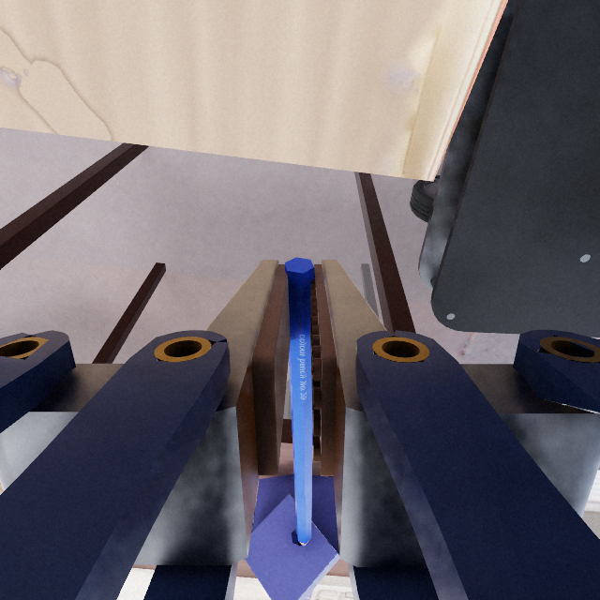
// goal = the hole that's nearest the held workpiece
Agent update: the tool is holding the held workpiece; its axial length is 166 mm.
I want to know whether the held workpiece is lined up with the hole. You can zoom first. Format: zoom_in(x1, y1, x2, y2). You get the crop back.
zoom_in(240, 500, 340, 600)
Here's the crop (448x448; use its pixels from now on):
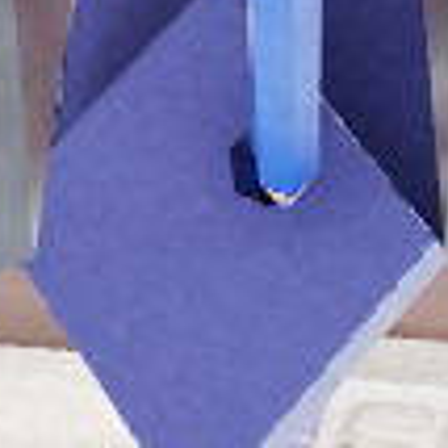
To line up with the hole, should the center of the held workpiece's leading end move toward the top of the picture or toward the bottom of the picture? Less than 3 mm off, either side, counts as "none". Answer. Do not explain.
Up
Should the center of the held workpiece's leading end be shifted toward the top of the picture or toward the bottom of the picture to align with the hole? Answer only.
Up
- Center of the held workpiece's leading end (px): (286, 204)
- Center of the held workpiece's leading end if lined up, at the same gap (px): (261, 162)
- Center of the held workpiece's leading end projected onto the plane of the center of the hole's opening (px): (288, 205)
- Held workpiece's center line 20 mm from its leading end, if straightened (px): (259, 186)
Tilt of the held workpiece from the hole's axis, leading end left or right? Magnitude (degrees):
Left, 8°
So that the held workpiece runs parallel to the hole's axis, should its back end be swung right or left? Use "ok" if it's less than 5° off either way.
Left
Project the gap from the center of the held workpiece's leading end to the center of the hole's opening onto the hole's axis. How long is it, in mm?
Hard to tell from nearly end-on: about 0 to 16 mm. A look from the side would settle it.
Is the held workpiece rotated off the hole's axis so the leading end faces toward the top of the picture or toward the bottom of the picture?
Down
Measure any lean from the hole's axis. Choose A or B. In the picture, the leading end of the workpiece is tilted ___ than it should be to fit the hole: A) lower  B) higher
A
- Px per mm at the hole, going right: 8.5
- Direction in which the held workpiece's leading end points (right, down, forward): [0.01, 0.80, 0.60]
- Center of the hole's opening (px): (262, 163)
